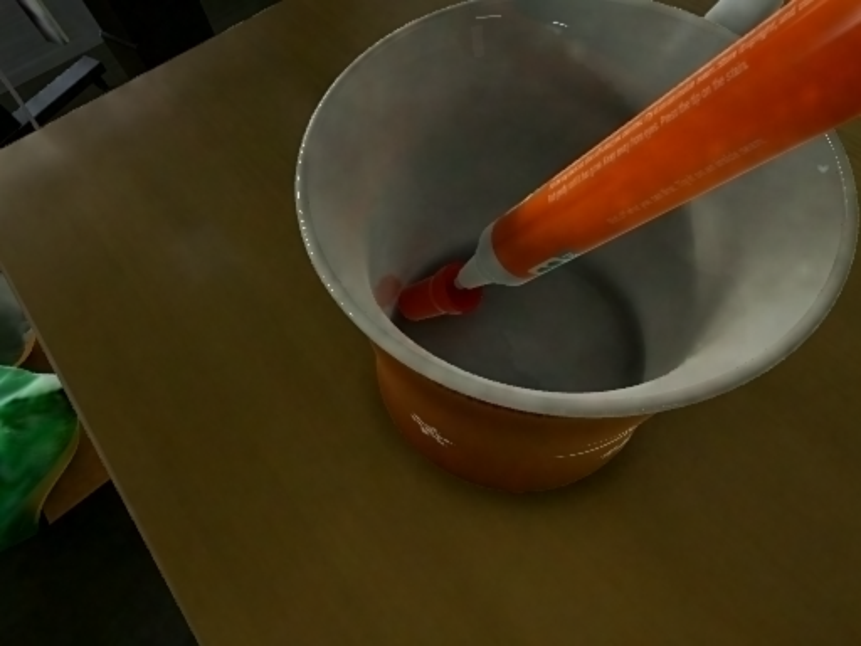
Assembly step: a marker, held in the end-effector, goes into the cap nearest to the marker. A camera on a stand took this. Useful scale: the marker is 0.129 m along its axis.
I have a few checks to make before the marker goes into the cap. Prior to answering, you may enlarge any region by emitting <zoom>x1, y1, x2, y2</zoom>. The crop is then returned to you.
<zoom>360, 200, 530, 370</zoom>
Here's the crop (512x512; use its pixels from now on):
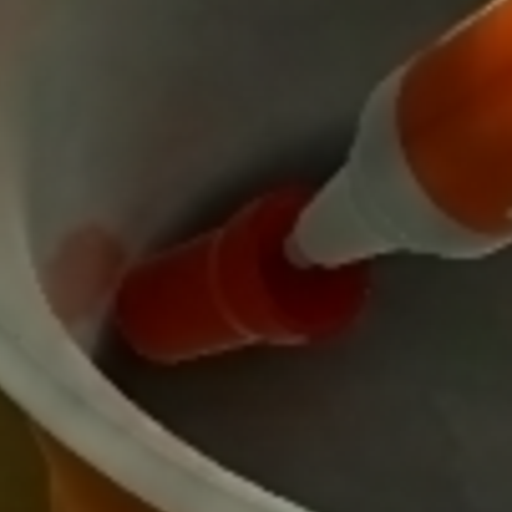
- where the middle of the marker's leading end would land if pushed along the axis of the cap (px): (291, 254)
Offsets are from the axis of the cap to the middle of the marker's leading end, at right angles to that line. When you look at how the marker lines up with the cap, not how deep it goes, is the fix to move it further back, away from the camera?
Yes
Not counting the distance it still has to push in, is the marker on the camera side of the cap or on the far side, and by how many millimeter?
On the camera side, 2.0 mm.
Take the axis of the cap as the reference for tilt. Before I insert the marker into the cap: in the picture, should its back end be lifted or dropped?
Dropped
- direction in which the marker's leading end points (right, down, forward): [-0.43, 0.23, 0.87]
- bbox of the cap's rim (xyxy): [257, 198, 359, 325]
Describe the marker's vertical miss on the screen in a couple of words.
Too far up
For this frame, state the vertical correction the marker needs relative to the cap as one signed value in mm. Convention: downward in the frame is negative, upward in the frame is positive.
-1.3 mm
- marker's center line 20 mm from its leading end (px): (411, 181)
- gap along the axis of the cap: 1.0 mm
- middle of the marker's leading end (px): (297, 252)
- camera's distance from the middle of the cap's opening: 14.1 cm
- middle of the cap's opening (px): (309, 261)
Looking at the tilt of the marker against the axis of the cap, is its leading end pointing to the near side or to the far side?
far side
